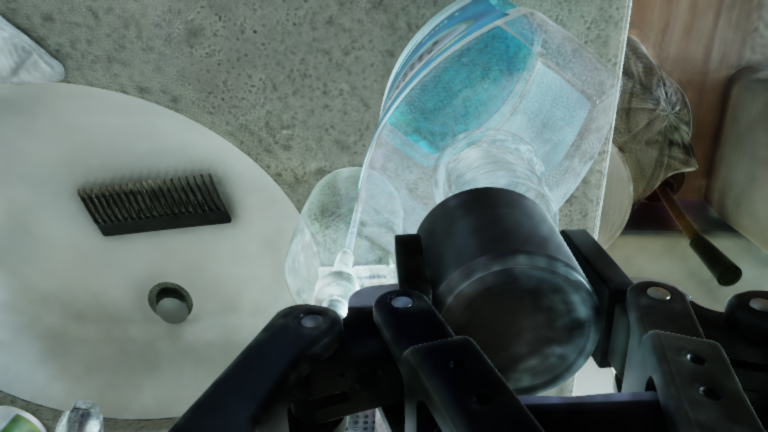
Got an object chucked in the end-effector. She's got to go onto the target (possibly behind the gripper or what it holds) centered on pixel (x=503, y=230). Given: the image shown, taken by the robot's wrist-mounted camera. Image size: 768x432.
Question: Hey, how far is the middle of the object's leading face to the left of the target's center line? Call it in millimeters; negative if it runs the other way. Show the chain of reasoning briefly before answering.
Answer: Leading end at (484,252), target at (503,230)
Gap along the axis ≈ 14.6 mm
Pushed straight on, it lands at (479,230)
Its miss has a component of 22.9 px to the left
Scale that way ≈ 3.2 px/mm
Offset = 22.9 / 3.2 = 7.2 mm
So: 7.2

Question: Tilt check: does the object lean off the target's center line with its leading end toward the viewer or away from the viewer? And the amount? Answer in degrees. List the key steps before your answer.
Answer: If it were straight, the object would be seen about 28° from end-on
It's seen about 28° from end-on
Its rear end leans 28 - 28 = 0°
So: 0°

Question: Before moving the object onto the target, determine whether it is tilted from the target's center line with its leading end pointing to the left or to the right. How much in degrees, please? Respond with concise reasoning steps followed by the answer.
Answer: Leading end at (484,252)
30 mm back along its center line: (505,305)
If it were straight, that would be at (497,308)
The difference has a component of 8.2 px to the right
At about 4.06 px/mm, that's 8.2 / 4.06 = 2.0 mm
Its rear end leans asin(2.0 / 30) = 4° that way, so its leading end points to the left
So: 4° left

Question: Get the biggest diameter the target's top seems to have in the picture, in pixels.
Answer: 111

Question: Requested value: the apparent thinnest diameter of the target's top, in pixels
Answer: 97

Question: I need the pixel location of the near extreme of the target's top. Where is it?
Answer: (490,180)

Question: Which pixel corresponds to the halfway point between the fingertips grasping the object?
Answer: (486,259)

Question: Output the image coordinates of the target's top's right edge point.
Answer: (558,215)

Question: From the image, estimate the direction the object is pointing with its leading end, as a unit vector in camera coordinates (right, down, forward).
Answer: [-0.01, -0.38, 0.92]
